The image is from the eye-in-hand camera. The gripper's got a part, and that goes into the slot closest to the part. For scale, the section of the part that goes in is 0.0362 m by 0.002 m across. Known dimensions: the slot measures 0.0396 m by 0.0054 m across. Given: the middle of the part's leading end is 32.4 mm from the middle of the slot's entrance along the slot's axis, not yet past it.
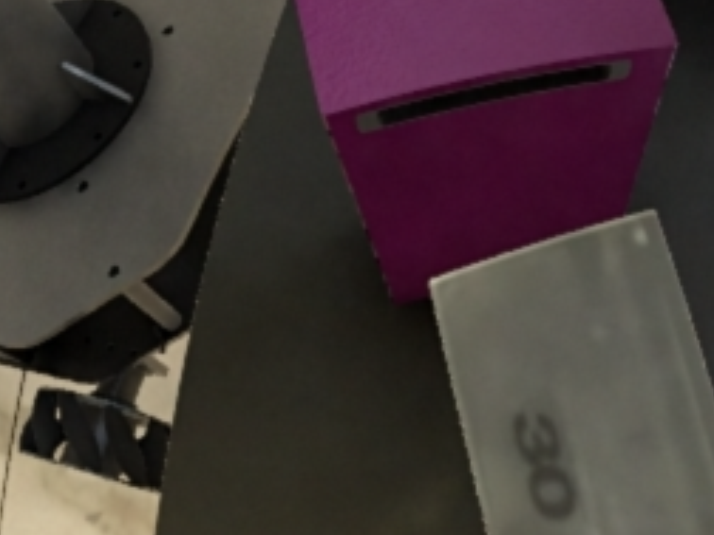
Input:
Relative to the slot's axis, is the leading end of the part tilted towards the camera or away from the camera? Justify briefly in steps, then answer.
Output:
Leading end at (540, 243)
30 mm back along its center line: (588, 417)
If it were straight, that would be at (591, 423)
The difference has a component of 5.0 px towards the camera
At about 1.29 px/mm, that's 5.0 / 1.29 = 3.9 mm
Its tail end leans asin(3.9 / 30) = 7° that way, so its leading end points away from the camera
Answer: away

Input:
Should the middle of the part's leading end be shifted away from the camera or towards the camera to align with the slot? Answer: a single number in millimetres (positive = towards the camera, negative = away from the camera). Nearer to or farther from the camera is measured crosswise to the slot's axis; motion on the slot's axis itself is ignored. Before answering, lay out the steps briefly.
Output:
Leading end at (540, 243), slot at (495, 91)
Gap along the axis ≈ 32.4 mm
Pushed straight in, it lands at (491, 80)
Its miss has a component of 11.9 px towards the camera
Scale that way ≈ 3.08 px/mm
Offset = 11.9 / 3.08 = 3.9 mm
Answer: -3.9

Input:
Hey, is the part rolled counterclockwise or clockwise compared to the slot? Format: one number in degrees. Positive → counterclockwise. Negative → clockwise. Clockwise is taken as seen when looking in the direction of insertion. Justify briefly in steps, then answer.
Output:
Across its leading end, its midline runs from (429, 281) to (655, 210)
Matched to the slot, that would run from (422, 269) to (655, 224)
So it's rolled about 14° counterclockwise
Answer: +14

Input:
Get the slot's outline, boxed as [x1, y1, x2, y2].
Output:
[375, 63, 612, 127]

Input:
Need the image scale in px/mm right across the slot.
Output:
6.1

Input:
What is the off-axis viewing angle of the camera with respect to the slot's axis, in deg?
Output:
57

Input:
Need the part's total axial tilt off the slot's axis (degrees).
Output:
7
